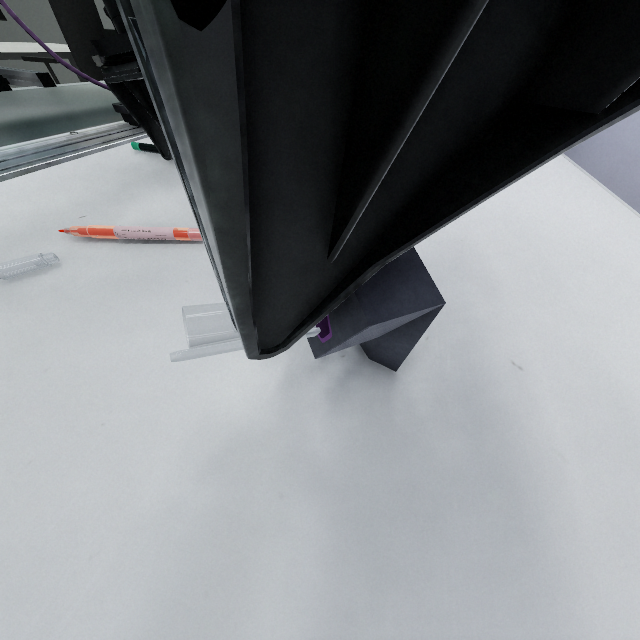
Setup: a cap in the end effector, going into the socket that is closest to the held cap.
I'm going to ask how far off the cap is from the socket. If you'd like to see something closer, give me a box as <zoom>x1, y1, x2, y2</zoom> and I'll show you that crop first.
<zoom>140, 190, 380, 430</zoom>
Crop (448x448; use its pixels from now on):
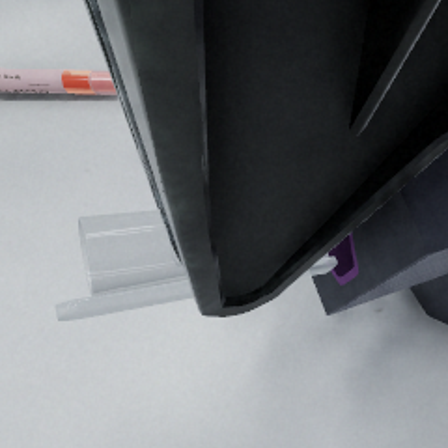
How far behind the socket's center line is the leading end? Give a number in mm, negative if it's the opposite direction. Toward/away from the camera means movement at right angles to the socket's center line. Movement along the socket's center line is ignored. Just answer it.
1
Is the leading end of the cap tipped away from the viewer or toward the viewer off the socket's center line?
away
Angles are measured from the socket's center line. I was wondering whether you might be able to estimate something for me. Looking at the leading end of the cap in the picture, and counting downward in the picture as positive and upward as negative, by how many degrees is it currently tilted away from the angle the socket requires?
+4°
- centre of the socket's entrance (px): [329, 231]
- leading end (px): [319, 233]
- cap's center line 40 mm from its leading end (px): [83, 269]
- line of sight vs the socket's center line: 59°
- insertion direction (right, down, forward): [0.83, -0.20, 0.52]
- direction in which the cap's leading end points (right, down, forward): [0.81, -0.14, 0.56]
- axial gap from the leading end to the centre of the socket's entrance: 2 mm
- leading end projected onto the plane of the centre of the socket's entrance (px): [327, 231]
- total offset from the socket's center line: 1 mm
